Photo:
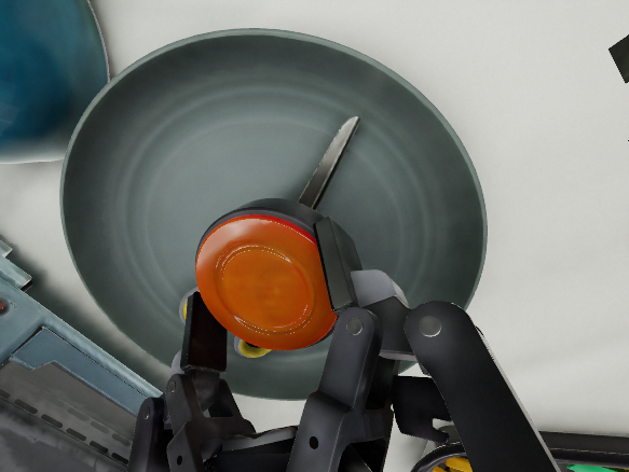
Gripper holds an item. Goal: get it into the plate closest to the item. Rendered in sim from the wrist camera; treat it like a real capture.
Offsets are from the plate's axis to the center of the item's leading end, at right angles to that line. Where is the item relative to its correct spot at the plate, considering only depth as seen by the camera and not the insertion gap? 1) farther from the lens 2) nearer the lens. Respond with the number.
2
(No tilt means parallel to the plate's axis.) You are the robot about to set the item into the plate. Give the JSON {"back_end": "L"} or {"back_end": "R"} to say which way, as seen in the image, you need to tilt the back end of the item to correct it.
{"back_end": "R"}
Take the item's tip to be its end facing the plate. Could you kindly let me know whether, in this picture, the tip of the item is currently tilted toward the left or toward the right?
The tip is tilted toward the right.
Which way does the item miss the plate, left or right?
right
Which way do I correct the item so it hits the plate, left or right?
left
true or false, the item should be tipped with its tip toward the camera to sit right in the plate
true
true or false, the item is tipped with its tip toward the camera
false
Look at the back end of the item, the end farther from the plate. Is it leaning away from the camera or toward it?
Toward it
